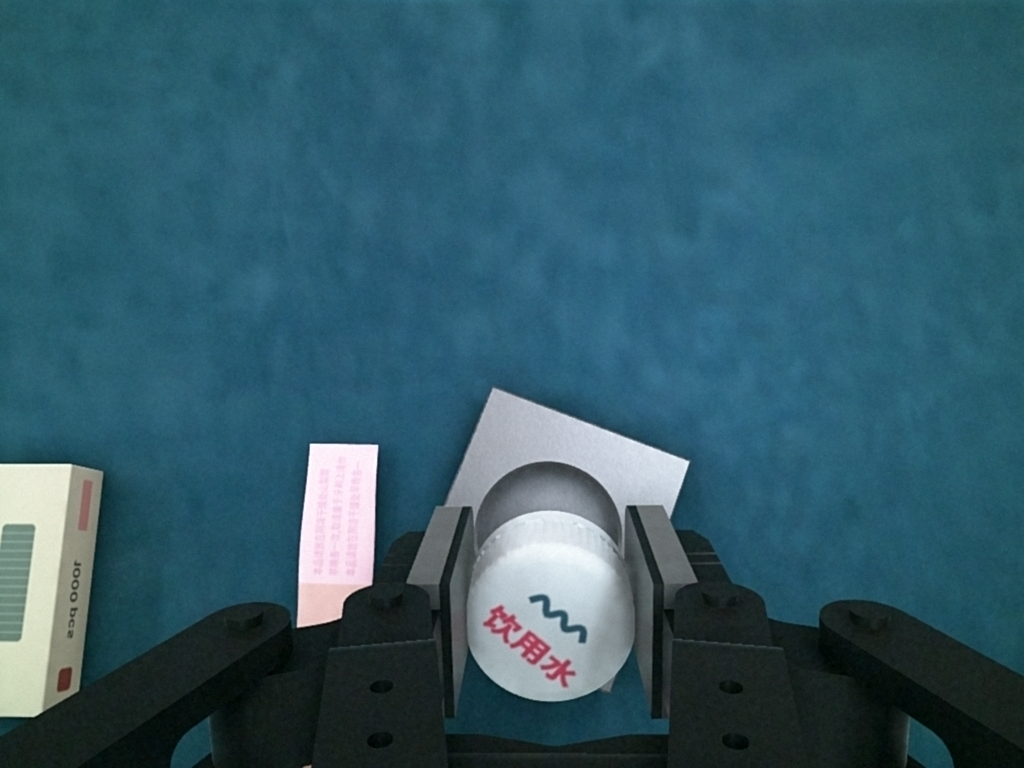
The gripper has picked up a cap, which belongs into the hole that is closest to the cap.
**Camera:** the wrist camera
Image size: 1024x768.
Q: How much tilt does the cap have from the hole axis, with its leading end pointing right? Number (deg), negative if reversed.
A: 1

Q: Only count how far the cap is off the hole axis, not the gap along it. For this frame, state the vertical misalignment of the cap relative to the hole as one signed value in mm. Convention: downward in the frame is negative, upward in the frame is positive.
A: -10.3 mm

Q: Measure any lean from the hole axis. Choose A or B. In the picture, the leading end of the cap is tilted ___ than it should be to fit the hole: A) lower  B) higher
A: B
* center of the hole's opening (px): [548, 535]
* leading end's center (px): [549, 585]
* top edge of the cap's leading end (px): [548, 510]
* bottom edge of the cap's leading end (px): [550, 657]
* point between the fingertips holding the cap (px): [549, 567]
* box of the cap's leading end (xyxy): [471, 511, 628, 656]
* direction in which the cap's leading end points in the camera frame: [0.04, -0.21, 0.98]
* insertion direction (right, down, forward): [0.03, 0.22, 0.98]

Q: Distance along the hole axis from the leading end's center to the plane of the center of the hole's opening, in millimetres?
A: Can't tell exactly when looking along the axis: about 6 to 25 mm. A side view would settle it.
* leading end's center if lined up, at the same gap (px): [549, 531]
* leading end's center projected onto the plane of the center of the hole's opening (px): [548, 583]
